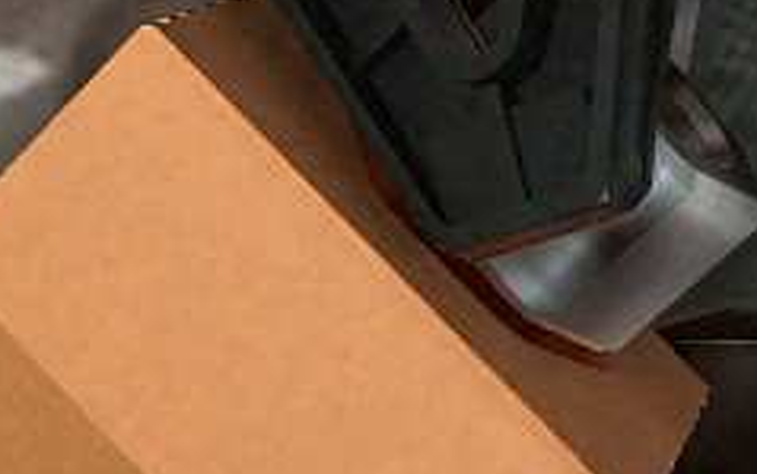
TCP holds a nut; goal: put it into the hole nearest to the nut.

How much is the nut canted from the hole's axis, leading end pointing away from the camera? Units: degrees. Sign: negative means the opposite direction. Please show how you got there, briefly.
If it were straight, the nut would be seen about 75° from end-on
It's seen about 74° from end-on
Its rear end leans 75 - 74 = 1° toward the camera, so its leading end points away from the camera
=> 1

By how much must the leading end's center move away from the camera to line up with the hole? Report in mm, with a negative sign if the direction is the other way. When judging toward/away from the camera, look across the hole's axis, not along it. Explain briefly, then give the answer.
Leading end at (494,232), hole at (479,238)
Gap along the axis ≈ 1.2 mm
Pushed straight in, it lands at (483,243)
Its miss has a component of 0.5 px toward the camera
Scale that way ≈ 3.73 px/mm
Offset = 0.5 / 3.73 = 0.1 mm
=> 0.1

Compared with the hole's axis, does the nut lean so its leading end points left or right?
left

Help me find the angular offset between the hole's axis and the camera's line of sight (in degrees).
75 deg

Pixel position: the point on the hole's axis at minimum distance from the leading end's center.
(490,227)
